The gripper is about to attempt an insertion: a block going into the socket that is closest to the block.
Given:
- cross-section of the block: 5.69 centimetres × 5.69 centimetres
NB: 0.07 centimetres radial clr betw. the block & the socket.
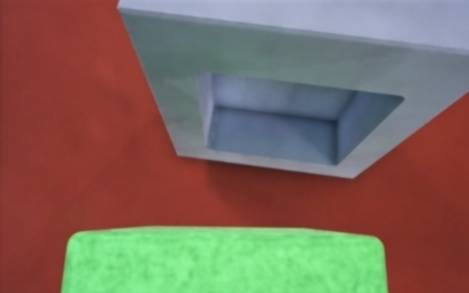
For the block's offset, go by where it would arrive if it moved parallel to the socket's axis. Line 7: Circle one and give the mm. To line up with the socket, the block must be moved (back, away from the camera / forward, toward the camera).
Back, away from the camera, 16.1 mm
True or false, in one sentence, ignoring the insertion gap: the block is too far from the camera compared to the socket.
False, it is not too far from the camera.
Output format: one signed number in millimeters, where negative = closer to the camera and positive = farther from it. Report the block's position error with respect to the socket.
-16.1
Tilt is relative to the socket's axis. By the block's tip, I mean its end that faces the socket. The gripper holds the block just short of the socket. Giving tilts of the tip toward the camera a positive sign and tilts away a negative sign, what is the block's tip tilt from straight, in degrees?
+9.5°
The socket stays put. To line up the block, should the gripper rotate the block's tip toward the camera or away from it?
Rotate the tip 9.5° away from the camera.
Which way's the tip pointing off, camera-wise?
Toward the camera.
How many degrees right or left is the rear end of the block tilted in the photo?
6.1° right.
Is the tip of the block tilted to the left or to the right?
The tip is tilted to the left.
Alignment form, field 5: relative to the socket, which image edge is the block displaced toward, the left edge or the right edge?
Left edge
